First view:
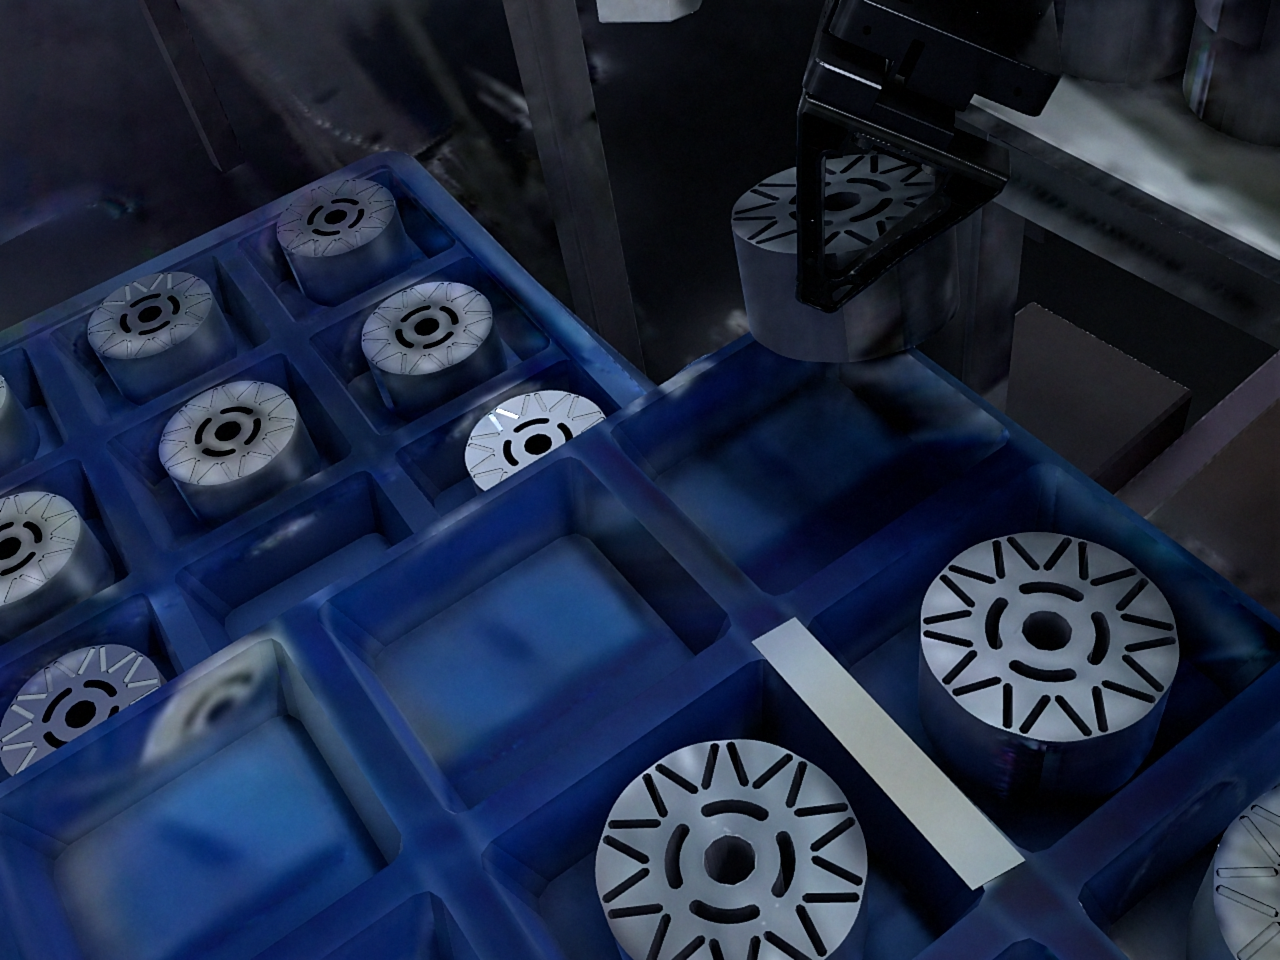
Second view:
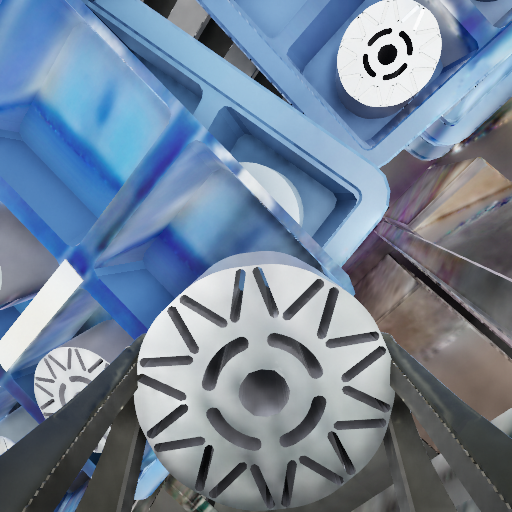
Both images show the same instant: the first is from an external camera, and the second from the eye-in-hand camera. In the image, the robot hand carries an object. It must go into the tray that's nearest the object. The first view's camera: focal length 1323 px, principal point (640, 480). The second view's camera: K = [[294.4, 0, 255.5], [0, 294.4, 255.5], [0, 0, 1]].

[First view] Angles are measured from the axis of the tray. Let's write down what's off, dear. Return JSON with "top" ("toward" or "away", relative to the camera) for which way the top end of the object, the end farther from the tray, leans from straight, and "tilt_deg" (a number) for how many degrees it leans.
{"top": "away", "tilt_deg": 13}
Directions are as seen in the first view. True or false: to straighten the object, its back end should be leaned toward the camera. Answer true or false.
true
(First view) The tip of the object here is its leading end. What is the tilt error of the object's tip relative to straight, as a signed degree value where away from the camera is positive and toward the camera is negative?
-13°
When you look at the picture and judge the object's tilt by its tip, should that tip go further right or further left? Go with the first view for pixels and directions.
The tip should go further left.
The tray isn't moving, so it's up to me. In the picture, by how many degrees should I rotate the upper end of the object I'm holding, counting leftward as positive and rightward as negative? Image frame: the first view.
-4°
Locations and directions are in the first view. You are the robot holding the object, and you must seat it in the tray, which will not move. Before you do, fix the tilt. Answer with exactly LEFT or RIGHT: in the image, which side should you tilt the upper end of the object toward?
RIGHT
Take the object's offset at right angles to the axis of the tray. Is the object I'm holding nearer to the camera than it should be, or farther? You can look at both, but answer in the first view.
It's farther than it should be.
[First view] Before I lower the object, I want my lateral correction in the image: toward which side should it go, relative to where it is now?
The left.
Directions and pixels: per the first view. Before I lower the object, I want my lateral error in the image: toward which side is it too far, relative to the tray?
The right.
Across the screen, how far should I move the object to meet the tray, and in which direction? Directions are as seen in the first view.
18.9 mm to the left
